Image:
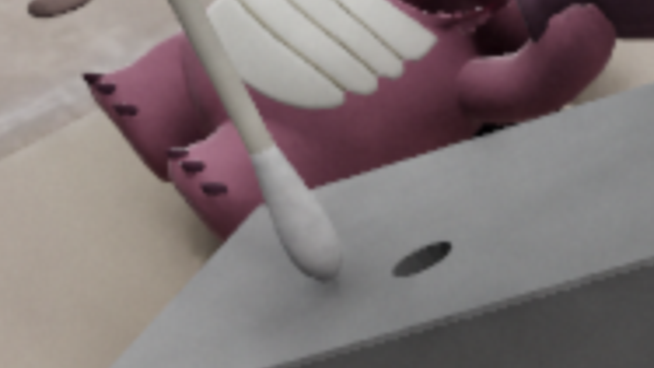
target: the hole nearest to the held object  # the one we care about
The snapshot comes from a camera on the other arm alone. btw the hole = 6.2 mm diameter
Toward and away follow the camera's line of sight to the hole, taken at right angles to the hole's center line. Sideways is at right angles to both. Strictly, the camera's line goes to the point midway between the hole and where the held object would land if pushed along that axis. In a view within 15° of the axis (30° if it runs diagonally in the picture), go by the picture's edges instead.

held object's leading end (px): (331, 280)
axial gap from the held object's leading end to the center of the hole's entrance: 0.2 mm
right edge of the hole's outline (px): (451, 244)
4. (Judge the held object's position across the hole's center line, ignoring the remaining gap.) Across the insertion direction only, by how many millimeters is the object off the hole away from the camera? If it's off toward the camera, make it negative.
+6.0 mm
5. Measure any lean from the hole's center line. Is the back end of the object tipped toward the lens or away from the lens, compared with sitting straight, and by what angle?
Away from the lens, 6°
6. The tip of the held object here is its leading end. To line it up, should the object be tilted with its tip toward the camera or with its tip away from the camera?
Tilt it 6° with its tip away from the camera.
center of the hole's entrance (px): (422, 259)
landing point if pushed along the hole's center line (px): (332, 282)
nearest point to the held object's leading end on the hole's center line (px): (421, 257)
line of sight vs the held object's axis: 77 degrees
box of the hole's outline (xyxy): [392, 241, 452, 277]
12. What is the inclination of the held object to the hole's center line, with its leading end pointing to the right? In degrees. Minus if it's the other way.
-3
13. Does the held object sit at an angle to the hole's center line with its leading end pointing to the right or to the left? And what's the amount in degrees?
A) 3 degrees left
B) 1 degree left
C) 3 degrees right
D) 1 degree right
A
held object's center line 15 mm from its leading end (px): (257, 140)
